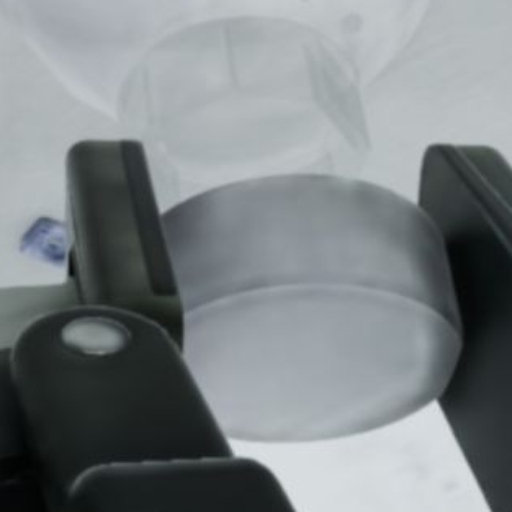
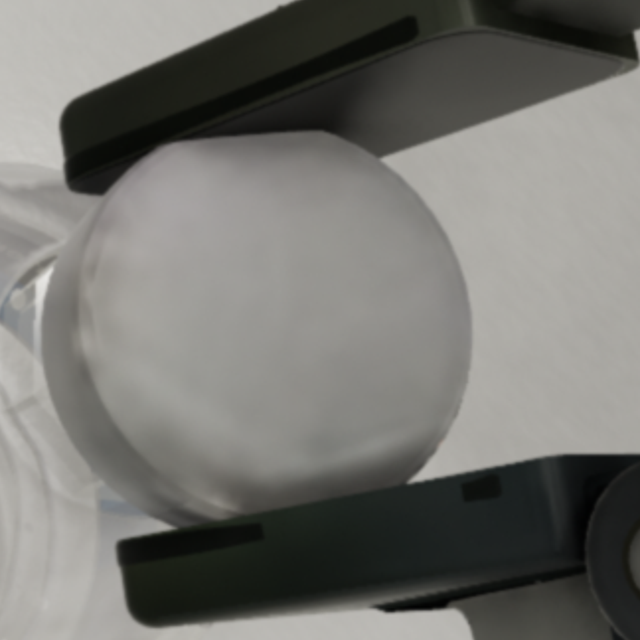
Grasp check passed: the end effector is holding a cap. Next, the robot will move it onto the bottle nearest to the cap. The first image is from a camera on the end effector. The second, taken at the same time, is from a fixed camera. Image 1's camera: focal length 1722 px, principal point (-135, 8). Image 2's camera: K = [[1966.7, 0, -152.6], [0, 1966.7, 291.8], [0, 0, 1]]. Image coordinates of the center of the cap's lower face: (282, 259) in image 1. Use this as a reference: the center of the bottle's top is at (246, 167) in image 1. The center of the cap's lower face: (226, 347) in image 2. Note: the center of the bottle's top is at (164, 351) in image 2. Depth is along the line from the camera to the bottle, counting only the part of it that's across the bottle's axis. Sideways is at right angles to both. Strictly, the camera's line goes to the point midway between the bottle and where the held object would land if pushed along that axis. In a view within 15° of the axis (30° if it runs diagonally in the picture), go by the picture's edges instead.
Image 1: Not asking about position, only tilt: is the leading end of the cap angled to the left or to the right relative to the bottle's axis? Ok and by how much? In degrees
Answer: 1° right

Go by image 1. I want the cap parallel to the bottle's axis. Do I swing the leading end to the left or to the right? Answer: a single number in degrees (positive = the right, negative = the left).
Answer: -1

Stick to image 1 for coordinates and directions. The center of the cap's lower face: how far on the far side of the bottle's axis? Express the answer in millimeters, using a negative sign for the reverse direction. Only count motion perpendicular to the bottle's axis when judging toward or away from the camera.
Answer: +0.6

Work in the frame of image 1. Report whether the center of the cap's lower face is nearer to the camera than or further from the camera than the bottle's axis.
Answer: Further

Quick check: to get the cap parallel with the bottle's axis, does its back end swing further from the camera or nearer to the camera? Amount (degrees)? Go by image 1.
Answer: 7° nearer

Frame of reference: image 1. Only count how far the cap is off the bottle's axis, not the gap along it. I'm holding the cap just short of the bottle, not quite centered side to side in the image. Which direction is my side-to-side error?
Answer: Rightward.

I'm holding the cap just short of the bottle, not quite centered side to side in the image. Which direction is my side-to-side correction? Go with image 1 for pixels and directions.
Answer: Leftward.

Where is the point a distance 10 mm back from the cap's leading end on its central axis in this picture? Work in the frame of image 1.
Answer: (295, 352)

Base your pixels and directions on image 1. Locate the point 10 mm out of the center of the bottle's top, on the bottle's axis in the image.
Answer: (258, 244)

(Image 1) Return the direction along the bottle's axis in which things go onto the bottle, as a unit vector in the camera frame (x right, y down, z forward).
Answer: [0.06, -0.67, 0.74]

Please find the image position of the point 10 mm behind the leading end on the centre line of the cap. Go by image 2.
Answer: (270, 320)

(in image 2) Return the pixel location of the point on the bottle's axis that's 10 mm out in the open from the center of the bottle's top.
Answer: (215, 324)

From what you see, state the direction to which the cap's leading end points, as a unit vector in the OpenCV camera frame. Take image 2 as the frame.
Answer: [-0.13, 0.22, 0.97]

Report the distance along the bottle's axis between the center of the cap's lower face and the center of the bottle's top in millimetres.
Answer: 11.6 mm

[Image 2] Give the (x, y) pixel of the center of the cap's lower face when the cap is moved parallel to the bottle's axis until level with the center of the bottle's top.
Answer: (166, 377)

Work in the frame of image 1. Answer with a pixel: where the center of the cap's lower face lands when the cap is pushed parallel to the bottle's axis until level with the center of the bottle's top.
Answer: (268, 168)

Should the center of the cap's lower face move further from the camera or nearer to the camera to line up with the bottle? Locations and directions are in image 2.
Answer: Further

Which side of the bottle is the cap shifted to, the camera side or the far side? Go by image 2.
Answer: The camera side, 0.9 mm.
